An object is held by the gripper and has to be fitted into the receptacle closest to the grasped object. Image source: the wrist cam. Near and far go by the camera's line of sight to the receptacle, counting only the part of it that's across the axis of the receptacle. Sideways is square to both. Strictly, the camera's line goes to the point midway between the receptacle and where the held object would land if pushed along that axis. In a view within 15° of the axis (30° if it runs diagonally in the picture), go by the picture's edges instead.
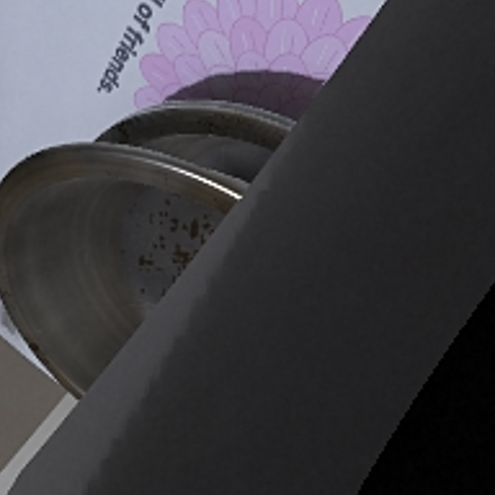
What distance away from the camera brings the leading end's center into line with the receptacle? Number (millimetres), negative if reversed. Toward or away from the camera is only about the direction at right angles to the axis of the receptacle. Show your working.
Leading end at (223, 276), receptacle at (232, 291)
Gap along the axis ≈ 1.3 mm
Pushed straight in, it lands at (224, 274)
Its miss has a component of 10.6 px towards the camera
Scale that way ≈ 1.42 px/mm
Offset = 10.6 / 1.42 = 7.5 mm
=> 7.5
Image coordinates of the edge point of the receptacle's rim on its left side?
(87, 194)
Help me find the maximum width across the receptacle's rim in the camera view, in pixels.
351
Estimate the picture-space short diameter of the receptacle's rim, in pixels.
236
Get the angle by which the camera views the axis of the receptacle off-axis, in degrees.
50
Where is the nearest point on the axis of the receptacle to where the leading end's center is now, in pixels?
(231, 293)
